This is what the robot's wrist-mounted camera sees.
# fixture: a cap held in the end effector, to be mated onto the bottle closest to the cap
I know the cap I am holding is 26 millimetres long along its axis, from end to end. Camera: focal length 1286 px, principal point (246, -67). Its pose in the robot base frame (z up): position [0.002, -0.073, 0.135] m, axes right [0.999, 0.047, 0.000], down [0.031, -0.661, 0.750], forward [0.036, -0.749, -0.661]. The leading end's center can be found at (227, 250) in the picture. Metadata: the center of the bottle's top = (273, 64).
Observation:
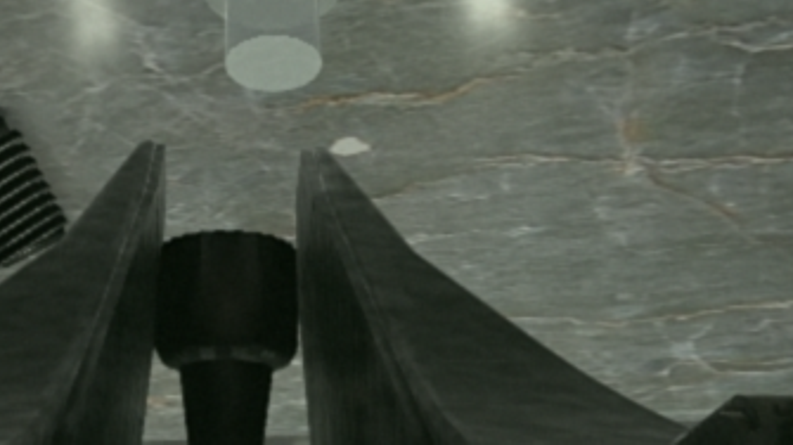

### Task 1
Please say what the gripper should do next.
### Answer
Swing the cap's back end 11 degrees towards the camera, pivoting on its leading end. Shift the cap 5.4 mm right and 2.3 mm towards the camera. Then guide it straight on.
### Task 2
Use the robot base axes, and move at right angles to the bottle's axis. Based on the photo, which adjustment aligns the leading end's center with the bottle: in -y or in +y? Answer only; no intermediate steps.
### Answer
+y
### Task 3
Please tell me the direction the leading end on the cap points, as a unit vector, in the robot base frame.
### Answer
[-0.01, 0.19, -0.98]
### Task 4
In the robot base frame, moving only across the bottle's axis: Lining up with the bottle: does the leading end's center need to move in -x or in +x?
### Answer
+x
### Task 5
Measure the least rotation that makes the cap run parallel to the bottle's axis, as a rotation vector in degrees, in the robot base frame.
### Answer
[-11, -1, 0]
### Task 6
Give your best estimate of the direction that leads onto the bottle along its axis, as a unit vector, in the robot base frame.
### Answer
[0.00, 0.00, -1.00]
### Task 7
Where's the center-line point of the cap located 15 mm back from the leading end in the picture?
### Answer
(226, 392)
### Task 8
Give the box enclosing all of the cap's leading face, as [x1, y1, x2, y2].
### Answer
[158, 229, 296, 269]
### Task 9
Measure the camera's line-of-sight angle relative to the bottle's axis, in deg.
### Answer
54 degrees
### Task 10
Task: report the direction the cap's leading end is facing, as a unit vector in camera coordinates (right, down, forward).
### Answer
[0.00, -0.86, 0.50]
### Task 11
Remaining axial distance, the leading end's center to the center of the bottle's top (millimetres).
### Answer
23.4 mm
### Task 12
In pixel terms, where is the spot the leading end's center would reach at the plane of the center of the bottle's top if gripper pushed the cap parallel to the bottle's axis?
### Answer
(228, 75)
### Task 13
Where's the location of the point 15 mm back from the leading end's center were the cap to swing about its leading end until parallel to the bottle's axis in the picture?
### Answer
(225, 384)
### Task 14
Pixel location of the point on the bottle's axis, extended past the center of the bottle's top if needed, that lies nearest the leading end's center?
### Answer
(276, 240)
